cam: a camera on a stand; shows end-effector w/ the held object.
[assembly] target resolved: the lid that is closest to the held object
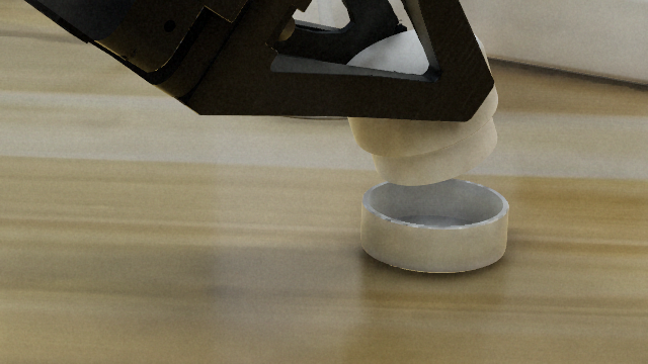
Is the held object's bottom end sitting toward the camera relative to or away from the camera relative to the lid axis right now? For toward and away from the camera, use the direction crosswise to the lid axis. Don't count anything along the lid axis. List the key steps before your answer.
Leading end at [436, 151], lid at [435, 201]
Gap along the axis ≈ 10.1 mm
Pushed straight in, it lands at [434, 192]
Its miss has a component of 8.9 px away from the camera
Scale that way ≈ 1.52 px/mm
Offset = 8.9 / 1.52 = 5.9 mm
Answer: away
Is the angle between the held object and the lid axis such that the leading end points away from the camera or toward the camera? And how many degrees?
away, 10°
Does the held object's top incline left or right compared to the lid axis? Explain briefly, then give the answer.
Leading end at [436, 151]
20 mm back along its center line: [413, 76]
If it were straight, that would be at [440, 68]
The difference has a component of 26.5 px left
At about 4.43 px/mm, that's 26.5 / 4.43 = 6.0 mm
Its top leans asin(6.0 / 20) = 17° that way, so its leading end points right
Answer: left
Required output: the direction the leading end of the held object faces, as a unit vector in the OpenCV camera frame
[0.28, 0.84, 0.47]
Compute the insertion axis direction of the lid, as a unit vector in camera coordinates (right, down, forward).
[-0.03, 0.94, 0.34]
